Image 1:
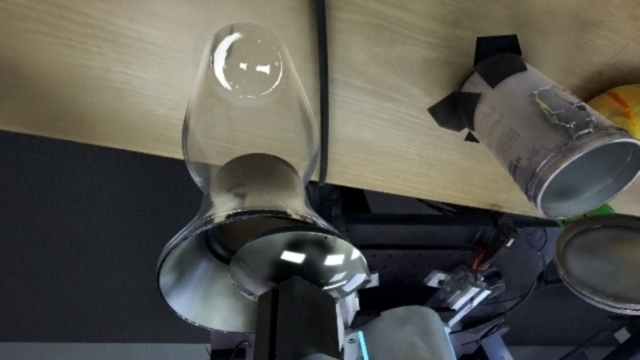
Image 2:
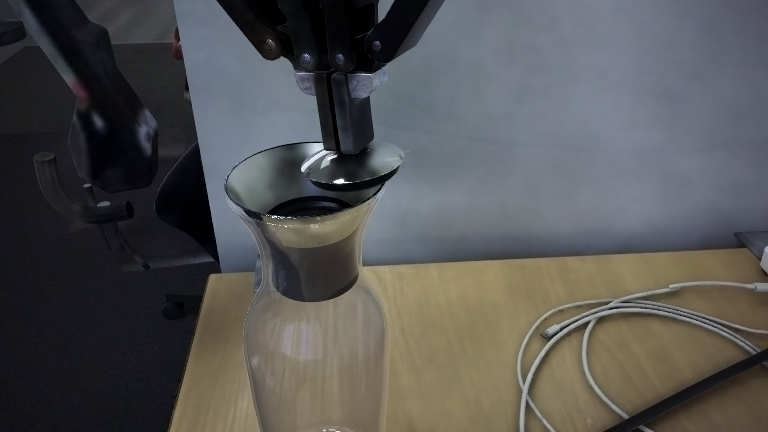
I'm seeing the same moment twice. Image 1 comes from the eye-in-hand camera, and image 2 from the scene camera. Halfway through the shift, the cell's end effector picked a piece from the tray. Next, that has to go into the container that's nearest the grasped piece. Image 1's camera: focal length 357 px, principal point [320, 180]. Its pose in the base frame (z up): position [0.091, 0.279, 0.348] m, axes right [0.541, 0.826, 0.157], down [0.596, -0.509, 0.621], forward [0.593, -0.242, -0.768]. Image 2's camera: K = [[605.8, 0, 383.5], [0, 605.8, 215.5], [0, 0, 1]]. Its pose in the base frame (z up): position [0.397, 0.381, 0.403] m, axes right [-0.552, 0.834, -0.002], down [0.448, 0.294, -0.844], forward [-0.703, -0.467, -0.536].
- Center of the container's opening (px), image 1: [259, 284]
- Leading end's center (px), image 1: [298, 258]
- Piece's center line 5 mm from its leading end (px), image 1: [298, 269]
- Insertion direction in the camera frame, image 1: [-0.16, -0.62, 0.77]
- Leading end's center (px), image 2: [354, 174]
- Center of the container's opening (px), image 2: [305, 176]
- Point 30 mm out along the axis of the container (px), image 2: [301, 121]
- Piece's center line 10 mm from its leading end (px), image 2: [351, 155]
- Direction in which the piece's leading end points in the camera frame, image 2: [0.12, 0.88, 0.46]
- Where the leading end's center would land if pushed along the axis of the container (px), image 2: [354, 183]
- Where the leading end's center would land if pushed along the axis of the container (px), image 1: [297, 248]
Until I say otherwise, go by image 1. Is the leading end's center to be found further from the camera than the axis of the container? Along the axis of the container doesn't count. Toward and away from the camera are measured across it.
No
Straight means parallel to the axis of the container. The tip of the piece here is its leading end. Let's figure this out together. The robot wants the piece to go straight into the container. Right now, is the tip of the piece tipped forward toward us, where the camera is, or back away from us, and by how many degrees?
Forward toward us, 4 degrees.
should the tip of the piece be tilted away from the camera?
yes
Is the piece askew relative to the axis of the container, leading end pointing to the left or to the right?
Right
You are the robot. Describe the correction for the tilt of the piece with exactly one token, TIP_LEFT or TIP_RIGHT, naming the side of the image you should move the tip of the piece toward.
TIP_LEFT
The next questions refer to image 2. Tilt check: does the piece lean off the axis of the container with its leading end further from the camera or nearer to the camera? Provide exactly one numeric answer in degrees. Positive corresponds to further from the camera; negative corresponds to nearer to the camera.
-5
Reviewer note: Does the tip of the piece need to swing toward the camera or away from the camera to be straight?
The tip needs to swing 5° away from the camera.
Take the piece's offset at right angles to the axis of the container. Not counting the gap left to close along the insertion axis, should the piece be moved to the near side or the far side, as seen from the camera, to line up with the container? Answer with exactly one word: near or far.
far
